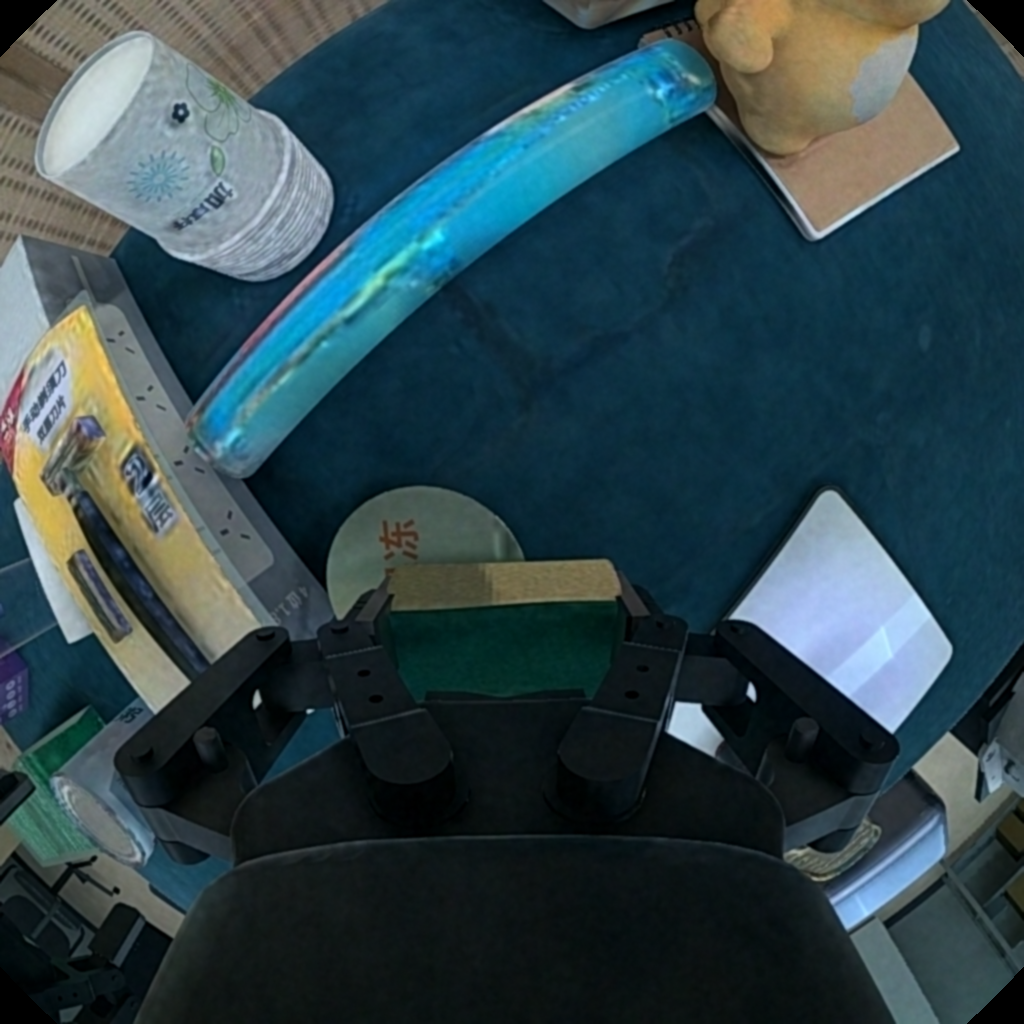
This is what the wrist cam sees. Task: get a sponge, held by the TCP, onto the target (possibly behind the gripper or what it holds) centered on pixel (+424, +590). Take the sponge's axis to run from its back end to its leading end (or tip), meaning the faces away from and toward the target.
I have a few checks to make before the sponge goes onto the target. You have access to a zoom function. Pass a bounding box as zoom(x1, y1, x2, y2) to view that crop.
zoom(240, 310, 830, 900)
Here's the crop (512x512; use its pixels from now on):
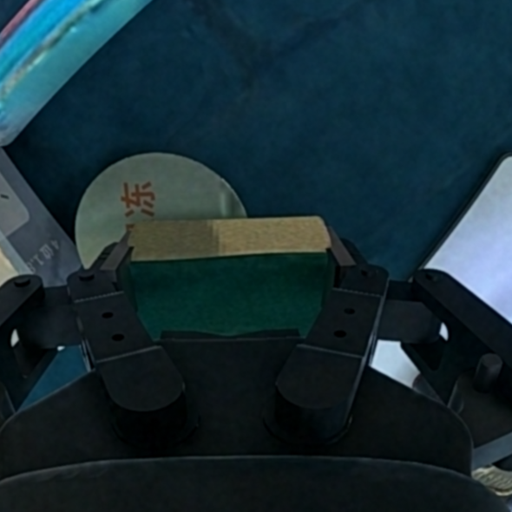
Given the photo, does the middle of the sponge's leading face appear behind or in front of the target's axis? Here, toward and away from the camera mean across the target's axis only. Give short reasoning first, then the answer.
Leading end at (234, 322), target at (160, 243)
Gap along the axis ≈ 12.6 mm
Pushed straight on, it lands at (234, 307)
Its miss has a component of 50.5 px away from the viewer
Scale that way ≈ 1.9 px/mm
Offset = 50.5 / 1.9 = 26.6 mm
Answer: Behind
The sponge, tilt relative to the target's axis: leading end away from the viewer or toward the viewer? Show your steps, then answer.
Leading end at (234, 322)
10 mm back along its center line: (235, 338)
If it were straight, that would be at (234, 334)
The difference has a component of 3.7 px away from the viewer
At about 1.87 px/mm, that's 3.7 / 1.87 = 2.0 mm
Its back end leans asin(2.0 / 10) = 12° that way, so its leading end points toward the viewer
Answer: Toward
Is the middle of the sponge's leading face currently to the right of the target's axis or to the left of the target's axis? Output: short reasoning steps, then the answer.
Leading end at (234, 322), target at (160, 243)
Gap along the axis ≈ 12.6 mm
Pushed straight on, it lands at (234, 307)
Its miss has a component of 85.1 px to the right
Scale that way ≈ 2.17 px/mm
Offset = 85.1 / 2.17 = 39.2 mm
Answer: Right
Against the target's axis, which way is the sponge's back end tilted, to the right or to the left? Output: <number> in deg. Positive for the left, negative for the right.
-4
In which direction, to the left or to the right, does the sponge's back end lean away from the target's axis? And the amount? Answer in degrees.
Right, 4 deg
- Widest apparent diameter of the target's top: 179 px
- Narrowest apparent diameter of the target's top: 162 px
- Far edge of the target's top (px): (150, 318)
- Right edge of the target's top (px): (250, 259)
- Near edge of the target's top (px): (173, 154)
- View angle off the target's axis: 25 deg
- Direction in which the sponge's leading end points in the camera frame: [-0.03, -0.42, 0.91]
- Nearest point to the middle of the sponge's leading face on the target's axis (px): (155, 254)
